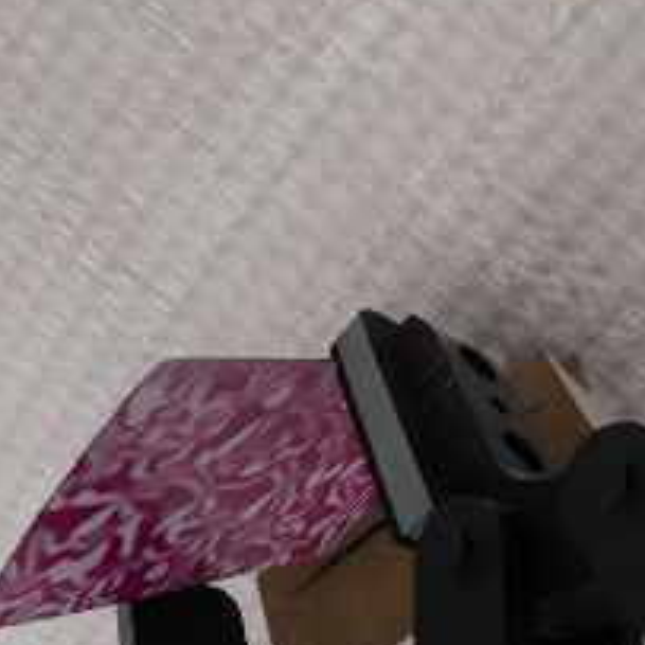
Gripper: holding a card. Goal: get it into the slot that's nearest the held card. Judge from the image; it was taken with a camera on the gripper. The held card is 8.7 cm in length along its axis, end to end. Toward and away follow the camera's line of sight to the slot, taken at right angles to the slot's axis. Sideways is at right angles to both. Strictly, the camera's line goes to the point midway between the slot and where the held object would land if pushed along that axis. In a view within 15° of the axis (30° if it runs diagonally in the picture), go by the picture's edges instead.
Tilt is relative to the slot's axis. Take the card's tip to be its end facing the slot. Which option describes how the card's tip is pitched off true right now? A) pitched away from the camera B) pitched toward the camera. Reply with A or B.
A
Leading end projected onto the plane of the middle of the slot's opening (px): x=440, y=483
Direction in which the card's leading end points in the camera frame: [0.42, -0.02, 0.91]
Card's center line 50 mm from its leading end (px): x=241, y=487

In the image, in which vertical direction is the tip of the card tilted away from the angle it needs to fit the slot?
Up

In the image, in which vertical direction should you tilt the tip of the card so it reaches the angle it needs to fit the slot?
Down
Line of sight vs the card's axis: 31°
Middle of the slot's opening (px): x=407, y=504

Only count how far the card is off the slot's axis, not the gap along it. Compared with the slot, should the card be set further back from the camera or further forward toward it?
Further back

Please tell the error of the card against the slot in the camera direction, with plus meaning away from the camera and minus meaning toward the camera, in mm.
-4.8 mm
